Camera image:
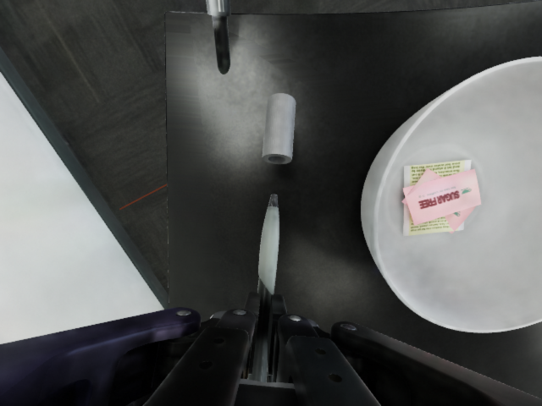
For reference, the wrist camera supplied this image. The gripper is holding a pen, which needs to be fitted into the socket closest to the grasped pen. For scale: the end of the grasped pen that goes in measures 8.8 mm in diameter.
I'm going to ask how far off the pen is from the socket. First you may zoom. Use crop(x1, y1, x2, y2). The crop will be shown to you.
crop(210, 130, 340, 260)
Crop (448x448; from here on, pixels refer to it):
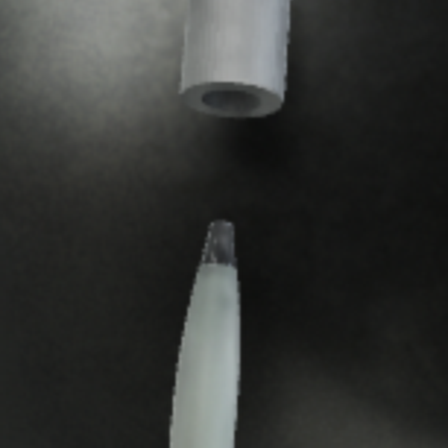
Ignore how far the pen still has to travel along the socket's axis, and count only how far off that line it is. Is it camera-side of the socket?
No.
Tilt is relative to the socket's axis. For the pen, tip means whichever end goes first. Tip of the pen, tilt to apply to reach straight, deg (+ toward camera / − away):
6°
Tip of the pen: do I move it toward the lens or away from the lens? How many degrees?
Toward the lens, 6°
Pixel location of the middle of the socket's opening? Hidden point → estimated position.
(231,100)
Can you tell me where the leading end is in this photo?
(222,223)
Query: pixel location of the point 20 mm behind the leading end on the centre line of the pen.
(211,333)
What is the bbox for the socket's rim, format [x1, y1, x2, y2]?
[200, 89, 261, 111]
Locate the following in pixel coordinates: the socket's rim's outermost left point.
(200,98)
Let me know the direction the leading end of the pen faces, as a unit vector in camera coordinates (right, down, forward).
[0.09, -0.97, 0.24]
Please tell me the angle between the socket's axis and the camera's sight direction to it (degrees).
70°
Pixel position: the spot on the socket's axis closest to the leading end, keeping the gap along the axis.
(222,217)
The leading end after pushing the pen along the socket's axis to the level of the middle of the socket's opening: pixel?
(230,111)
